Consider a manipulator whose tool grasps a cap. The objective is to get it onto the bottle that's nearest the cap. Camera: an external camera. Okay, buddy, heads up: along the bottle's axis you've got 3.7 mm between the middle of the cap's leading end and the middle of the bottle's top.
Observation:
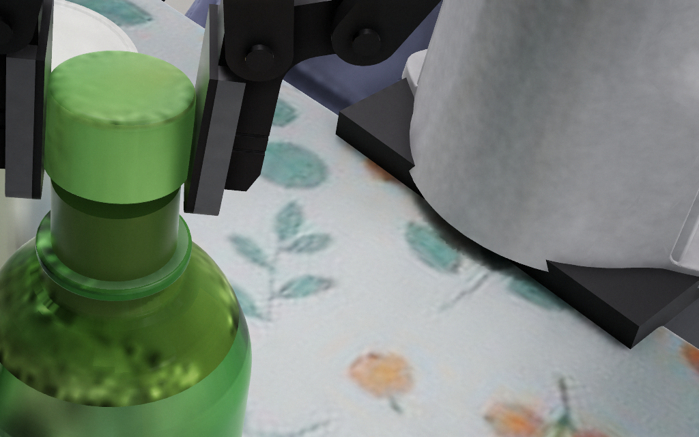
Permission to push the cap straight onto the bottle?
No. Swing the cap's tail end 6 deg toward the camera, pivoting on its leading end. Then slide it straight on.
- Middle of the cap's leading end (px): [117, 162]
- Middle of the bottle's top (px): [116, 175]
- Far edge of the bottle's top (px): [118, 134]
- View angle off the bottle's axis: 50 deg
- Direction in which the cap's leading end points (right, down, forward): [-0.15, 0.81, 0.57]
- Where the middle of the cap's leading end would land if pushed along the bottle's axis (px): [116, 176]
